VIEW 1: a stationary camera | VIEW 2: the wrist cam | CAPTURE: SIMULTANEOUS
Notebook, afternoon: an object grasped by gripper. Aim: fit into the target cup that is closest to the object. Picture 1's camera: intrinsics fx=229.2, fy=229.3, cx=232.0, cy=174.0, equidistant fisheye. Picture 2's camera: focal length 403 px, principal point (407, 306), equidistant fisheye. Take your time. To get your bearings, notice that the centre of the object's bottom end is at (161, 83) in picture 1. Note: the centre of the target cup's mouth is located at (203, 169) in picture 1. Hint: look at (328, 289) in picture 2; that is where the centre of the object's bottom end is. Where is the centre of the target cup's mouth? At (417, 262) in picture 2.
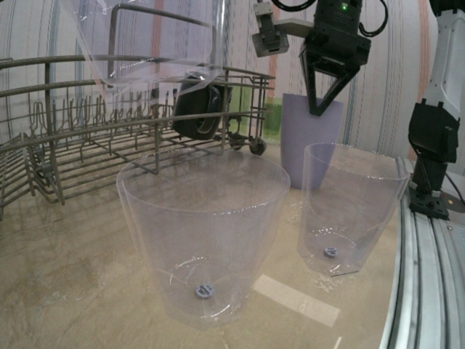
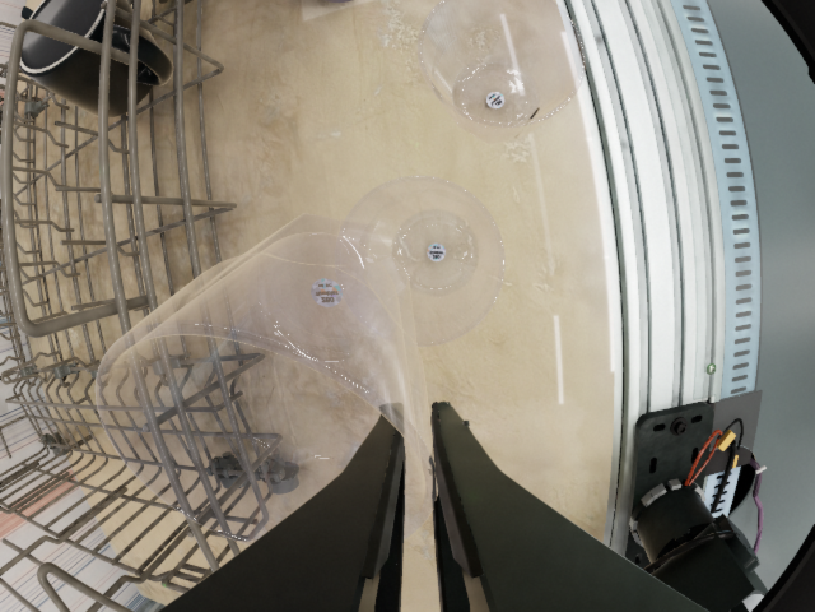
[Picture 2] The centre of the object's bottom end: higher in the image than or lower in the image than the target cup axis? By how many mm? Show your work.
Leading end at (328, 289), target cup at (417, 262)
Gap along the axis ≈ 40.5 mm
Pushed straight in, it lands at (358, 276)
Its miss has a component of 15.2 px toward the bottom of the picture
Scale that way ≈ 2.08 px/mm
Offset = 15.2 / 2.08 = 7.3 mm
So: Lower, 7.3 mm
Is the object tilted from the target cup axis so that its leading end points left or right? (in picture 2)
Left
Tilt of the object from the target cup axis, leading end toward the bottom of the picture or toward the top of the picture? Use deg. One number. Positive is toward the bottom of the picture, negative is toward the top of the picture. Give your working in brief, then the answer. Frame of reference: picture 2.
Leading end at (328, 289)
50 mm back along its center line: (293, 370)
If it were straight, that would be at (264, 315)
The difference has a component of 56.4 px toward the bottom of the picture
At about 3.38 px/mm, that's 56.4 / 3.38 = 16.7 mm
Its rear end leans asin(16.7 / 50) = 20° that way, so its leading end points toward the top of the picture
So: -20
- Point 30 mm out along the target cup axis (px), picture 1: (204, 106)
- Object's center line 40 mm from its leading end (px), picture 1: (145, 10)
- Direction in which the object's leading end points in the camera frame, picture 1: [0.11, 0.76, 0.63]
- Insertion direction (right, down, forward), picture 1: [-0.05, 0.93, 0.36]
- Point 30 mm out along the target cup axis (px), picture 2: (405, 268)
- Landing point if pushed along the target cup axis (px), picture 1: (162, 157)
